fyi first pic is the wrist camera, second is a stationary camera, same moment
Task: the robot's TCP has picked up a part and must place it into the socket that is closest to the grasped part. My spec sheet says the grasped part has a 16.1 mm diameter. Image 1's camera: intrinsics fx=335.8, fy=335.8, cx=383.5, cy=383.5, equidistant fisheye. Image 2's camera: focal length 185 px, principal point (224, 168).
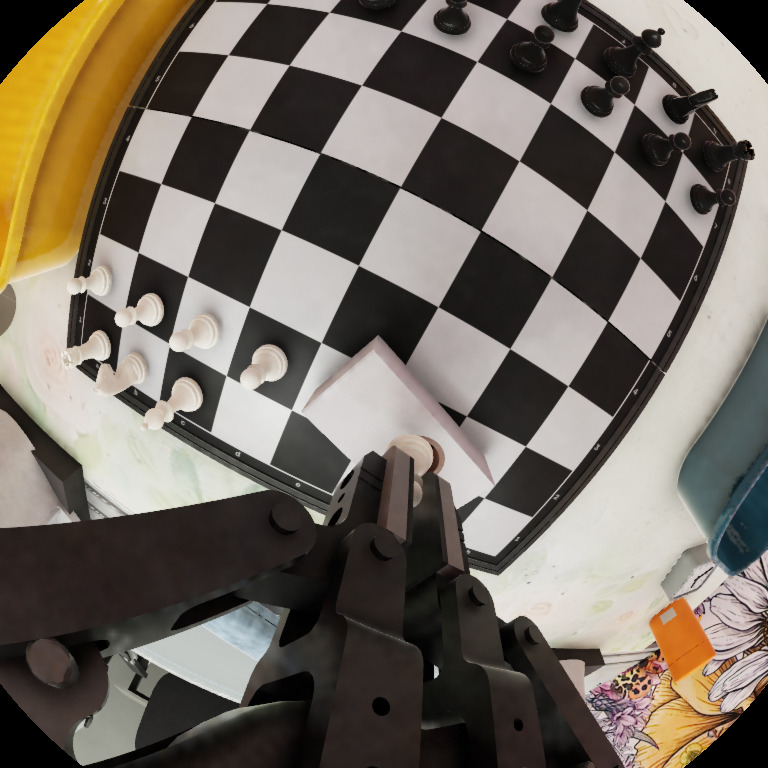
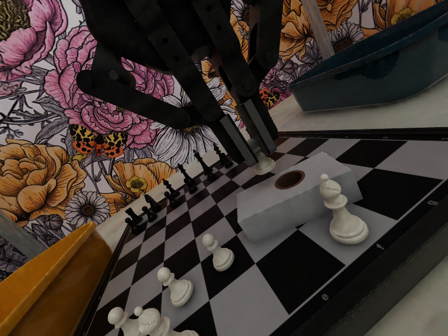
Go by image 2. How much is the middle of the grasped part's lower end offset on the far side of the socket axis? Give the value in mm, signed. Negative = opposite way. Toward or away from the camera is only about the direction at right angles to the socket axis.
5
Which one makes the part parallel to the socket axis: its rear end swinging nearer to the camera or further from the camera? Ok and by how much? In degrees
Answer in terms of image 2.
Further, 0.7°
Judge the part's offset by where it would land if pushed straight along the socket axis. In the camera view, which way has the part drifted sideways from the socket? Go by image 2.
To the left
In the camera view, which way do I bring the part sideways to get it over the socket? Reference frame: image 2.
To the right
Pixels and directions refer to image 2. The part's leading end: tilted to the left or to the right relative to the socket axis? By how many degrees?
Right, 1.0°
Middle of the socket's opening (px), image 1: (416, 460)
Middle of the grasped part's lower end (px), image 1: (409, 453)
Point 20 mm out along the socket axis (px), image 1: (418, 492)
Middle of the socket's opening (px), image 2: (289, 179)
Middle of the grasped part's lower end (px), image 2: (265, 168)
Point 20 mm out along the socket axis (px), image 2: (277, 156)
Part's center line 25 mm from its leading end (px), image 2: (249, 140)
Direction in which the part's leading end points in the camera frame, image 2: [0.53, 0.79, 0.30]
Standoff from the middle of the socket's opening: 14 mm
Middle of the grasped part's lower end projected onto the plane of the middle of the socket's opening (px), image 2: (273, 183)
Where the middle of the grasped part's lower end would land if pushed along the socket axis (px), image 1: (408, 434)
